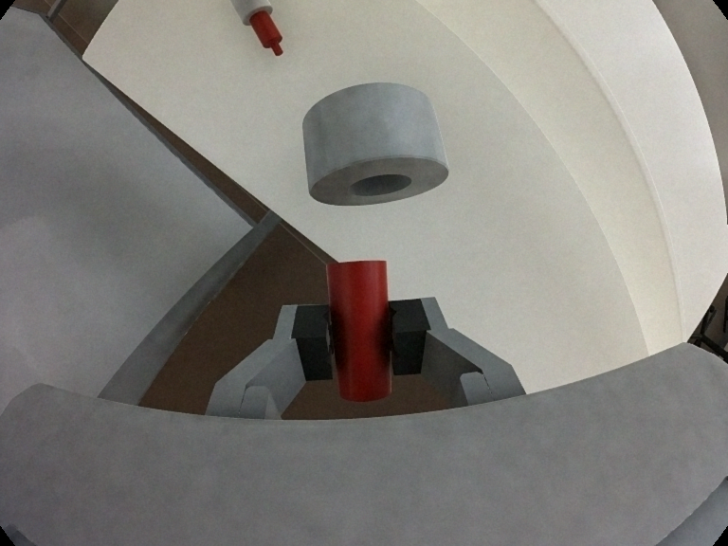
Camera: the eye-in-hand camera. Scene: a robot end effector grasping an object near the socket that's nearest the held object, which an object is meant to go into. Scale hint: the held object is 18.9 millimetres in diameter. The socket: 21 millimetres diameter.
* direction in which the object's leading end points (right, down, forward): [-0.07, -1.00, 0.04]
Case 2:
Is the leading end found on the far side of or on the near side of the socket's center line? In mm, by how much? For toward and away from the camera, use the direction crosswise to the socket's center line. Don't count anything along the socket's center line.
1.1 mm to the near side
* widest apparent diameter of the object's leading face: 61 px
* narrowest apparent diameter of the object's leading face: 4 px
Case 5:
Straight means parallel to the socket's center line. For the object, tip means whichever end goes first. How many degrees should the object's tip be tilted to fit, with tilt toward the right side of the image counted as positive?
-4°
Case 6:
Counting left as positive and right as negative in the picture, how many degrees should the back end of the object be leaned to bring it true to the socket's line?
-4°
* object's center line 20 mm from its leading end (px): [360, 327]
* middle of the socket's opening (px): [380, 186]
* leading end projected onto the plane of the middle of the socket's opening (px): [345, 190]
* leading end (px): [356, 263]
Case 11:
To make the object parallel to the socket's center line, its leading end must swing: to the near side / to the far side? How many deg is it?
0°
